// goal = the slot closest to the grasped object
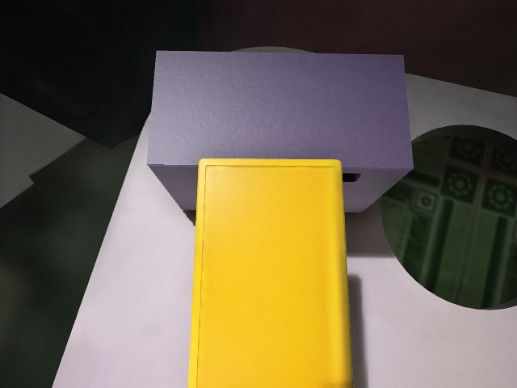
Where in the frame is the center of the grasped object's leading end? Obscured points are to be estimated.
(269, 159)

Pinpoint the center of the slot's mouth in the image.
(291, 176)

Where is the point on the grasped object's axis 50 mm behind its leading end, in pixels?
(269, 355)

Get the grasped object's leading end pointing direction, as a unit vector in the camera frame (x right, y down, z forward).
[0.01, -0.97, 0.25]

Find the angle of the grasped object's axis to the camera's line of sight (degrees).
71°

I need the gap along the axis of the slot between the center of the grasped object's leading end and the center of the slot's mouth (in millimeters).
2.0 mm

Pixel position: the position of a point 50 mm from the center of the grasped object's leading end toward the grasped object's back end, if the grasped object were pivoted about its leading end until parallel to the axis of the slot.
(268, 356)

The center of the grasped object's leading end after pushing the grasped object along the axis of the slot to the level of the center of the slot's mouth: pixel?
(269, 152)

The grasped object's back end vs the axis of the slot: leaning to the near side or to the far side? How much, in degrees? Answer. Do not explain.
Far side, 1°

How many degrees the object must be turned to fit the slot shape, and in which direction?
3° clockwise

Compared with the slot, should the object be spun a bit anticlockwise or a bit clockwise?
clockwise

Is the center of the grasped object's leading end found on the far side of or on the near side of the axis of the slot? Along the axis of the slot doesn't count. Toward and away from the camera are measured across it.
Near side

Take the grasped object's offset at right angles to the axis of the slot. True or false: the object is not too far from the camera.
True
